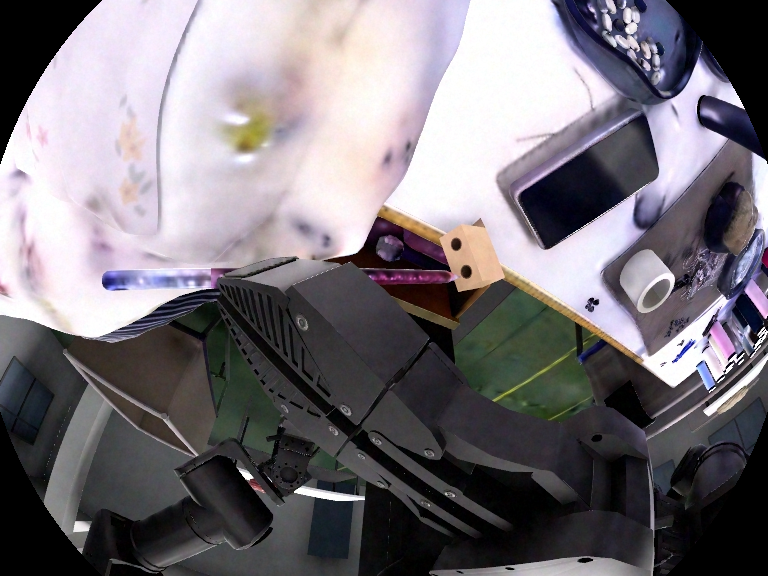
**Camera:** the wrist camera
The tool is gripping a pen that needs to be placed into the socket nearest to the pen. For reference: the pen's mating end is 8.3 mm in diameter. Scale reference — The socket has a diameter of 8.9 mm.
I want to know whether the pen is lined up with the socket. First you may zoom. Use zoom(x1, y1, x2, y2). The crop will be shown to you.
zoom(400, 230, 500, 330)
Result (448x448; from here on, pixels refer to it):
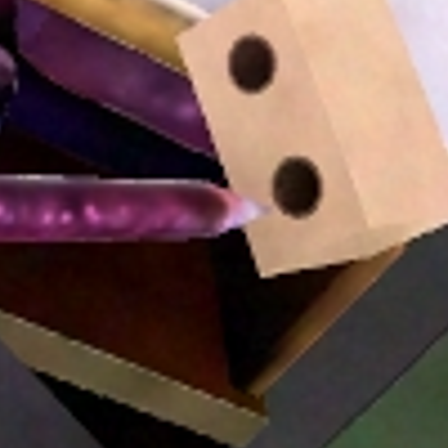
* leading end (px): [269, 210]
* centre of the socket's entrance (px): [296, 187]
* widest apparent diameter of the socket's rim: 54 px
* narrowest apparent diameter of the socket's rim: 44 px
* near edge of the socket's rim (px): [319, 185]
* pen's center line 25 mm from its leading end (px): [157, 209]
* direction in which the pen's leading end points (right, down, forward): [0.82, -0.02, 0.57]
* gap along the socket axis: 11.3 mm
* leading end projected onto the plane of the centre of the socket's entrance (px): [308, 205]
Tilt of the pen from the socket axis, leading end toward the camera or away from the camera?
toward
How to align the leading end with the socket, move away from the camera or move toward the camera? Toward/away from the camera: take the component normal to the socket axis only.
away
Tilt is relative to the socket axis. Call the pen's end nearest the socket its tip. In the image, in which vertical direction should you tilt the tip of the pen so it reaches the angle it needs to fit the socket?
Up
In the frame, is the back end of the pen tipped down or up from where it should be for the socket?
up
